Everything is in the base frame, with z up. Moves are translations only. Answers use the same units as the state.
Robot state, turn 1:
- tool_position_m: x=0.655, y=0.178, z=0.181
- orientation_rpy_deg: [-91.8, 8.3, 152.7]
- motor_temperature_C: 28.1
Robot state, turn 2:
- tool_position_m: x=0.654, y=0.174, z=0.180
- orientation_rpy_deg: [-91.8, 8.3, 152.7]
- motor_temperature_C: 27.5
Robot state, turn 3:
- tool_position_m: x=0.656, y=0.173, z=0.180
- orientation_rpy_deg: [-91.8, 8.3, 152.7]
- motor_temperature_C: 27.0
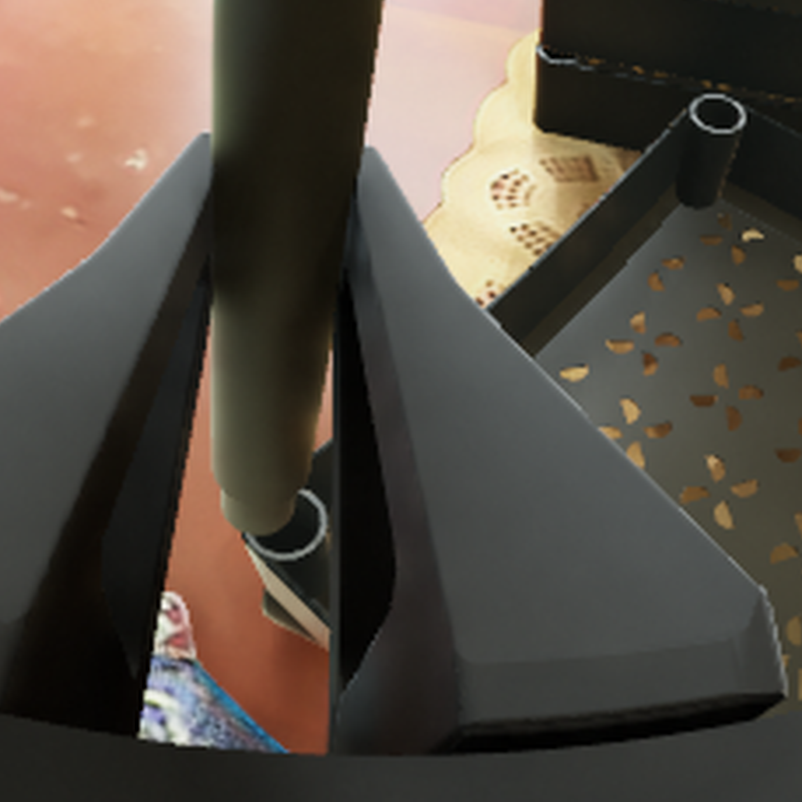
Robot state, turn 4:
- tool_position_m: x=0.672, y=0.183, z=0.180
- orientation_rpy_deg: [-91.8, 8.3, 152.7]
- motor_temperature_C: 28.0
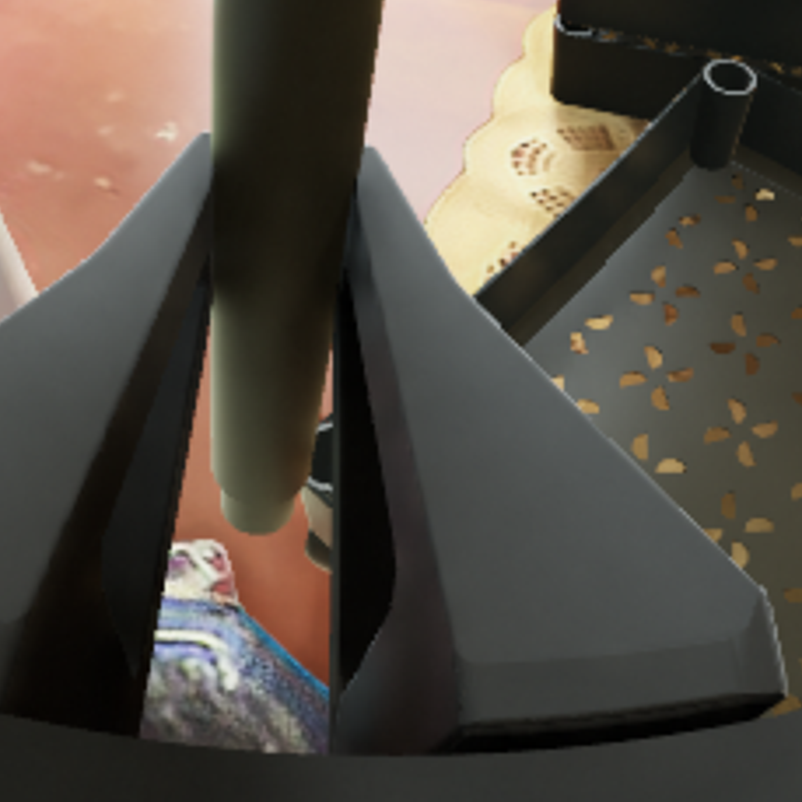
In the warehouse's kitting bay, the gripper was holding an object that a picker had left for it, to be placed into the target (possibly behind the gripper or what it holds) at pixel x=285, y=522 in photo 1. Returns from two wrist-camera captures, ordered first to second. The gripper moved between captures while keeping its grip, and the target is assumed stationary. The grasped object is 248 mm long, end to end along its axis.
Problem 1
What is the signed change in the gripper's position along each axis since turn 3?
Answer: x=0.016, y=0.010, z=0.000
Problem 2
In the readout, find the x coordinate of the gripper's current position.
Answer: 0.672
